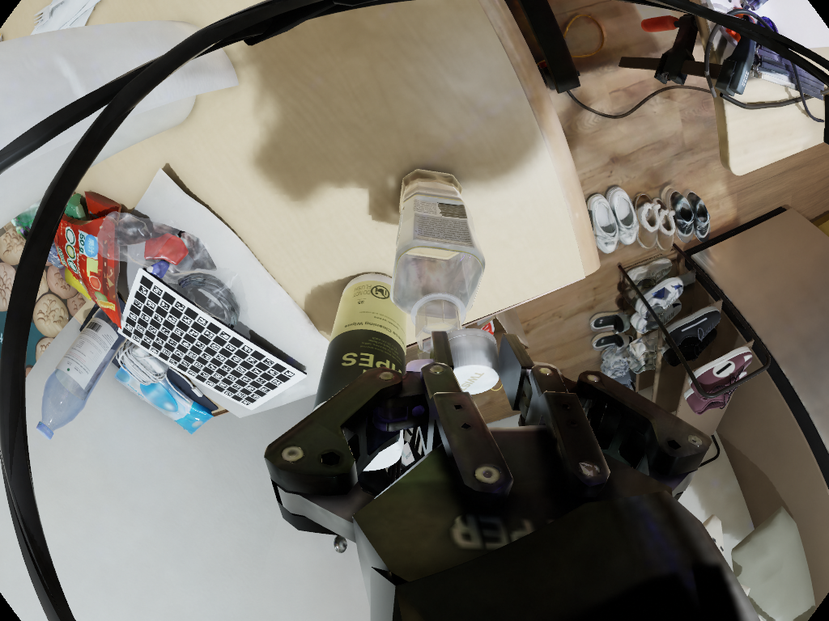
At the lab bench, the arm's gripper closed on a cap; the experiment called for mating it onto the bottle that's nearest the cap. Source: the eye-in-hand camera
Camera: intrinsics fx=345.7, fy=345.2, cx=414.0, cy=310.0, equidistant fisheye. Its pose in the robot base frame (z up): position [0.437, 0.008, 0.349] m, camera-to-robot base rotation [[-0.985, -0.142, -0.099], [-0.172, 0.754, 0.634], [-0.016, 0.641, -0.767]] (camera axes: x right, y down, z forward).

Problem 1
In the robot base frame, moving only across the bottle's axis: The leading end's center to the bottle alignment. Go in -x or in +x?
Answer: +x

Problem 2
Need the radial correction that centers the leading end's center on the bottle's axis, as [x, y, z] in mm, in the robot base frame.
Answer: [13.9, 2.9, 0.0]

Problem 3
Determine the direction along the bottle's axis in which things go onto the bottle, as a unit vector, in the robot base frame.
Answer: [0.00, 0.00, -1.00]

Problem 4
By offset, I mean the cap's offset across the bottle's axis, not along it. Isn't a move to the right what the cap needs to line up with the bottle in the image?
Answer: No

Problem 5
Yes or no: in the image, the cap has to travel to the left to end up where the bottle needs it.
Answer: Yes

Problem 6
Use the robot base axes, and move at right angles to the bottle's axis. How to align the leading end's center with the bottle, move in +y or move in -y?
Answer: +y

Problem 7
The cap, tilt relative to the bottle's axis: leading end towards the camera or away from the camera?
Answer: towards
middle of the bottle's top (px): (439, 339)
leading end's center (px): (466, 346)
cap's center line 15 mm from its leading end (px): (469, 370)
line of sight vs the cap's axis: 54°
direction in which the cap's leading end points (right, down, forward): [0.00, -0.73, 0.68]
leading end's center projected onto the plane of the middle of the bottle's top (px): (465, 339)
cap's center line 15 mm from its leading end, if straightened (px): (469, 368)
